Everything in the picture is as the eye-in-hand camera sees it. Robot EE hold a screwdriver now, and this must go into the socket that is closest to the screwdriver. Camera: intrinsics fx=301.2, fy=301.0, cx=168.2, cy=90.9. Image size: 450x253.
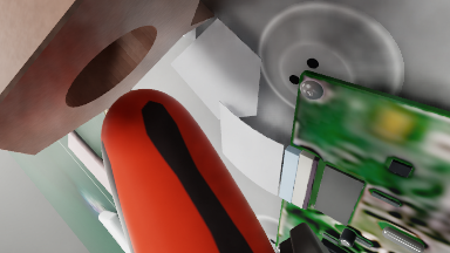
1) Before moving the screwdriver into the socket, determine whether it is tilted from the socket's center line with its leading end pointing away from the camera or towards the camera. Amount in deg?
Away, 27 deg
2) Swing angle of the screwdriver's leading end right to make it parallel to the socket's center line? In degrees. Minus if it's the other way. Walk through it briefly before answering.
Leading end at [132, 102]
30 mm back along its center line: [179, 202]
If it were straight, that would be at [206, 185]
The difference has a component of 28.1 px left
At about 4.15 px/mm, that's 28.1 / 4.15 = 6.8 mm
Its rear end leans asin(6.8 / 30) = 13° that way, so its leading end points right
=> -13
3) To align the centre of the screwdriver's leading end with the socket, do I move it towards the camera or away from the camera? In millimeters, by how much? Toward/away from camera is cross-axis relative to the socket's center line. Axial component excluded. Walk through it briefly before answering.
Leading end at [132, 102], socket at [114, 68]
Gap along the axis ≈ 6.4 mm
Pushed straight in, it lands at [117, 86]
Its miss has a component of 15.4 px away from the camera
Scale that way ≈ 1.06 px/mm
Offset = 15.4 / 1.06 = 14.5 mm
=> Towards, 14.5 mm
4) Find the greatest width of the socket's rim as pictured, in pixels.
117 px
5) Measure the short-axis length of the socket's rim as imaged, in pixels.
36 px
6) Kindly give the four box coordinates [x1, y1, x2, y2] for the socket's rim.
[65, 25, 156, 107]
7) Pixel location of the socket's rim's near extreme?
[100, 51]
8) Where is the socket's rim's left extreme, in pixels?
[69, 106]
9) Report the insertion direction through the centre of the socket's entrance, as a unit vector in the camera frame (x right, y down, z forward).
[-0.67, -0.73, 0.12]
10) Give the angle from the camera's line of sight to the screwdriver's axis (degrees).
54 deg
